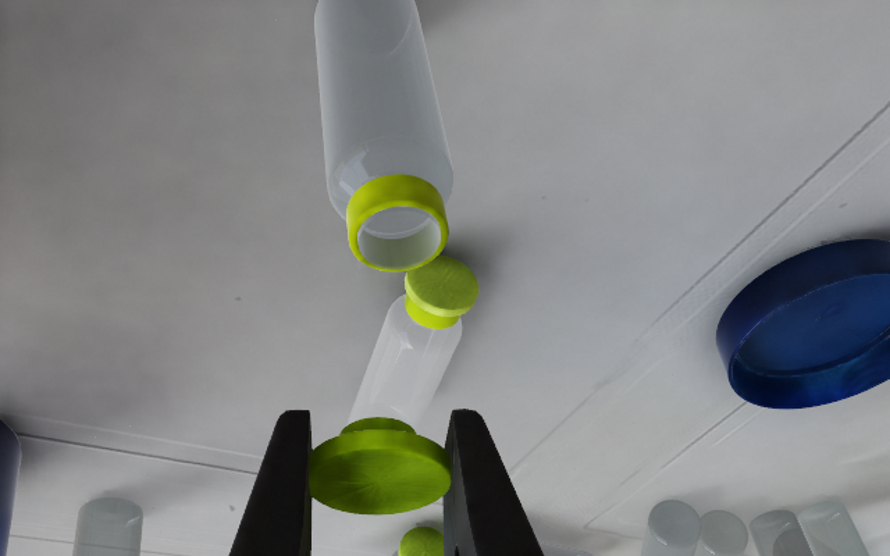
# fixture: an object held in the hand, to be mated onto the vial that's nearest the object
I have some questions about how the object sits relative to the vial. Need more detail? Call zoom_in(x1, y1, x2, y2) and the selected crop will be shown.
zoom_in(160, 100, 560, 500)
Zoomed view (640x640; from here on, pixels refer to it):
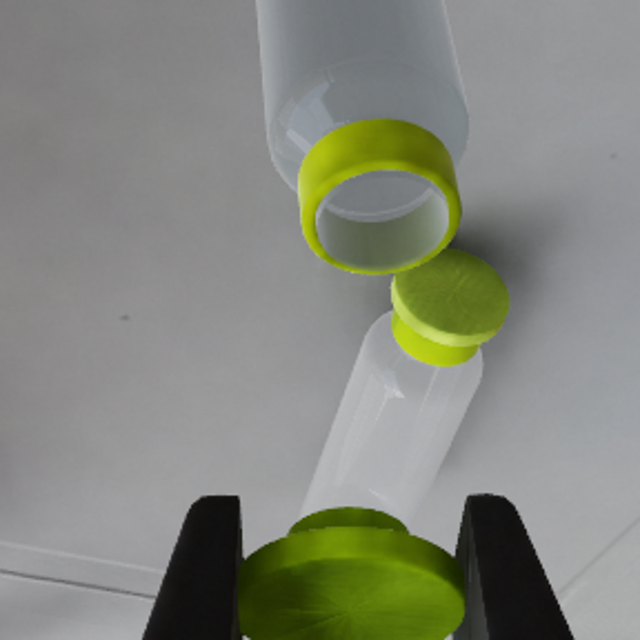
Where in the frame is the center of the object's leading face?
[348, 536]
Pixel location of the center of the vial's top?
[382, 221]
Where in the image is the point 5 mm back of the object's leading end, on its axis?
[349, 596]
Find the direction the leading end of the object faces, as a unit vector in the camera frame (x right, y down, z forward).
[-0.05, -0.78, 0.62]
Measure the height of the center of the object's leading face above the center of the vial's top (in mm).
28.5 mm
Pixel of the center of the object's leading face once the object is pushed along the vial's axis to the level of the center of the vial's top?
[318, 268]
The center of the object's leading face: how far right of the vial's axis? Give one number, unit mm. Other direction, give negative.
-6.2
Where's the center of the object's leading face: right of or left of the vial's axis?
Left
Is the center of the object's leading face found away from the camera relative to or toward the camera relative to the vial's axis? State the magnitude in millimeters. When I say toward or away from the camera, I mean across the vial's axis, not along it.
Away, 4.7 mm
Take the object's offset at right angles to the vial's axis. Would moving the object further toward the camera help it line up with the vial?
Yes
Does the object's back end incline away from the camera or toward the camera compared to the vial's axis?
Away
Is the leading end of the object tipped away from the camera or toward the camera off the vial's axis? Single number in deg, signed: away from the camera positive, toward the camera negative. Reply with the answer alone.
-4
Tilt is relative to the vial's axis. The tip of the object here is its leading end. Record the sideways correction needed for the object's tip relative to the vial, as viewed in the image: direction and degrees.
Left, 6°
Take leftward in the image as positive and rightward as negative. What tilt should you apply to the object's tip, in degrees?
6°
